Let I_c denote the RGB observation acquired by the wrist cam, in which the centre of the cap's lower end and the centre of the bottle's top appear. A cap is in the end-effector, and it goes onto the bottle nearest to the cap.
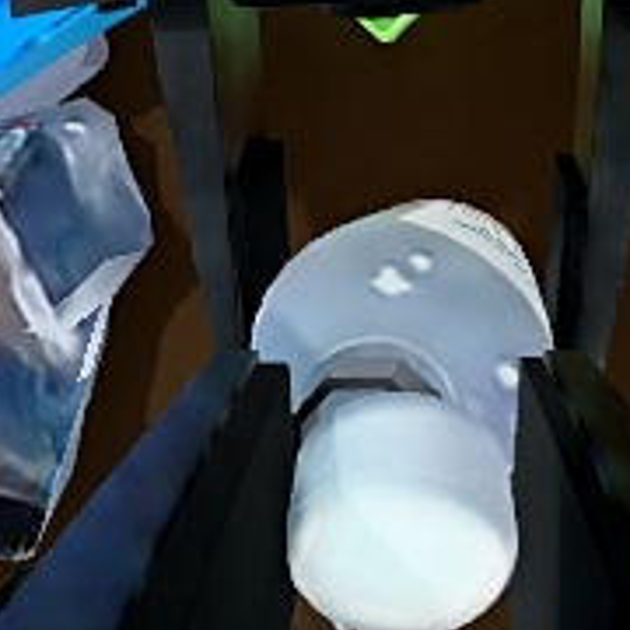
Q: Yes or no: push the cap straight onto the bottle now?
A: No. Swing the cap's rear end 11° to the left and 14° nearer to the camera, pivoting on its leading end. Move the cap 5.0 mm to the left. Then slide it straight on.
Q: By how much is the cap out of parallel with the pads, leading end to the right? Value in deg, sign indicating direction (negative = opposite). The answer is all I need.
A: 0
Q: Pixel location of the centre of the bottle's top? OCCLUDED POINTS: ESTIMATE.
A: [362, 450]
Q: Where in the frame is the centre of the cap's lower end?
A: [401, 481]
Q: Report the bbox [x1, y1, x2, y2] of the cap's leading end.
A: [295, 392, 508, 556]
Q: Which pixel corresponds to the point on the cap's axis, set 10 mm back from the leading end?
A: [400, 549]
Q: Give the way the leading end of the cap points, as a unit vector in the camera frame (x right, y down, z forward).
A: [0.02, -0.65, 0.76]
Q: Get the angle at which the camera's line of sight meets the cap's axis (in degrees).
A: 40
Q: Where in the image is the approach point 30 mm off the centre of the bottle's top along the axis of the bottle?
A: [297, 593]
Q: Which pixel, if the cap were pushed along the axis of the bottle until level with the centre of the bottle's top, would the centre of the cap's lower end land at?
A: [406, 467]
